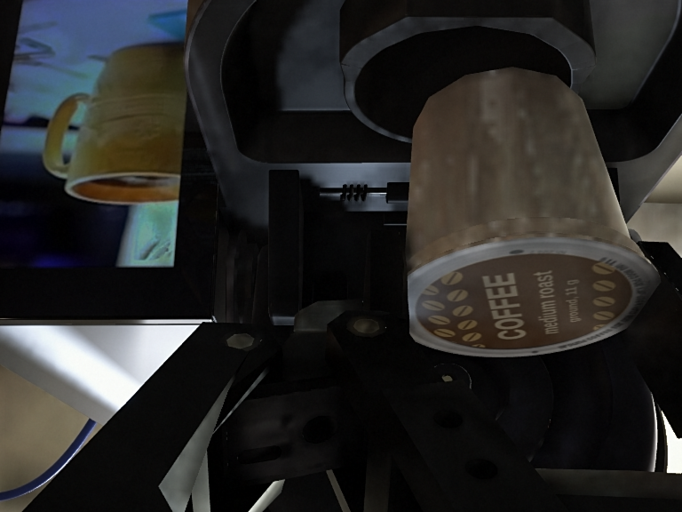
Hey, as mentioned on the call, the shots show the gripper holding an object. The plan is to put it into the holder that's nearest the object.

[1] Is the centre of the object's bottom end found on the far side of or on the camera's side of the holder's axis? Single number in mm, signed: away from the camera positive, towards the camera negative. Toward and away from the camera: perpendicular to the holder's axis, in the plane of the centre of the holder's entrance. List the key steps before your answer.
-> Leading end at (497, 123), holder at (461, 89)
Gap along the axis ≈ 6.1 mm
Pushed straight in, it lands at (495, 99)
Its miss has a component of 13.5 px away from the camera
Scale that way ≈ 2.45 px/mm
Offset = 13.5 / 2.45 = 5.5 mm
Answer: 5.5

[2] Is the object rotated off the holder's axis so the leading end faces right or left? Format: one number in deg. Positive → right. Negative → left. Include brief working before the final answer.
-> Leading end at (497, 123)
30 mm back along its center line: (513, 242)
If it were straight, that would be at (508, 251)
The difference has a component of 5.1 px right
At about 5.04 px/mm, that's 5.1 / 5.04 = 1.0 mm
Its back end leans asin(1.0 / 30) = 2° that way, so its leading end points left
Answer: -2

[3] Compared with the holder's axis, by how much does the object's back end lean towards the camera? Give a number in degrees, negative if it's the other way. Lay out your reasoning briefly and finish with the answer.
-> Leading end at (497, 123)
30 mm back along its center line: (513, 242)
If it were straight, that would be at (508, 251)
The difference has a component of 7.4 px towards the camera
At about 1.8 px/mm, that's 7.4 / 1.8 = 4.1 mm
Its back end leans asin(4.1 / 30) = 8° that way, so its leading end points away from the camera
Answer: 8

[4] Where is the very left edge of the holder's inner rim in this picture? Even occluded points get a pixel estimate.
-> (356, 101)

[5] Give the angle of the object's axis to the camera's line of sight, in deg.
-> 52°
